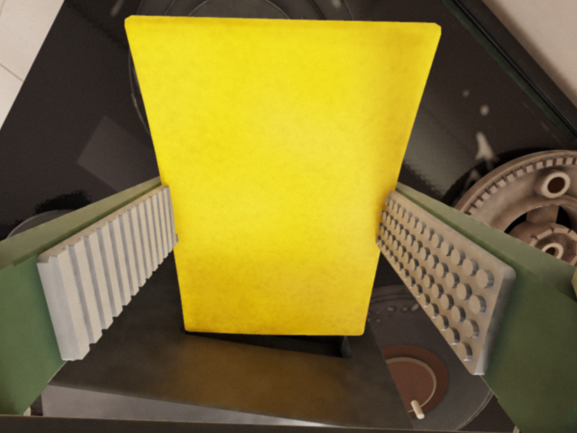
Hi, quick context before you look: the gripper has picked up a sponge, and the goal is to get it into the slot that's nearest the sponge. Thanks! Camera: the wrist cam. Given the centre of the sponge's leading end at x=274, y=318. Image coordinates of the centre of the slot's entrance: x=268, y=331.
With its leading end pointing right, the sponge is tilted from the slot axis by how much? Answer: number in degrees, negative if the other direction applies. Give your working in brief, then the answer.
Leading end at x=274, y=318
50 mm back along its center line: x=276, y=229
If it were straight, that would be at x=294, y=220
The difference has a component of 15.0 px left
At about 2.47 px/mm, that's 15.0 / 2.47 = 6.1 mm
Its back end leans asin(6.1 / 50) = 7° that way, so its leading end points right
So: 7
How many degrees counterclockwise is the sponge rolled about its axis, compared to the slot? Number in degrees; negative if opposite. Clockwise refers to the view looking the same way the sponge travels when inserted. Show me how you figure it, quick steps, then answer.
Across its leading end, its midline runs from x=190, y=316 to x=358, y=320
Matched to the slot, that would run from x=190, y=315 to x=359, y=322
So it's rolled about 1° counterclockwise
So: 1
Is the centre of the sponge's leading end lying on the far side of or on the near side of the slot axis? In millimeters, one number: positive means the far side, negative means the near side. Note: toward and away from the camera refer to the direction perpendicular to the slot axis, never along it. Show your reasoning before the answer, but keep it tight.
Leading end at x=274, y=318, slot at x=268, y=331
Gap along the axis ≈ 10.0 mm
Pushed straight in, it lands at x=270, y=335
Its miss has a component of 3.6 px to the near side
Scale that way ≈ 1.39 px/mm
Offset = 3.6 / 1.39 = 2.6 mm
So: -2.6
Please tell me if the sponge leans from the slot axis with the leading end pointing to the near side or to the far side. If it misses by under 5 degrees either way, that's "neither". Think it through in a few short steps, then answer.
If it were straight, the sponge would be seen about 53° from end-on
It's seen about 41° from end-on
Its back end leans 53 - 41 = 12° to the near side, so its leading end points to the far side
So: Far side
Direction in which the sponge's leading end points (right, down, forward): [-0.02, 0.86, 0.50]
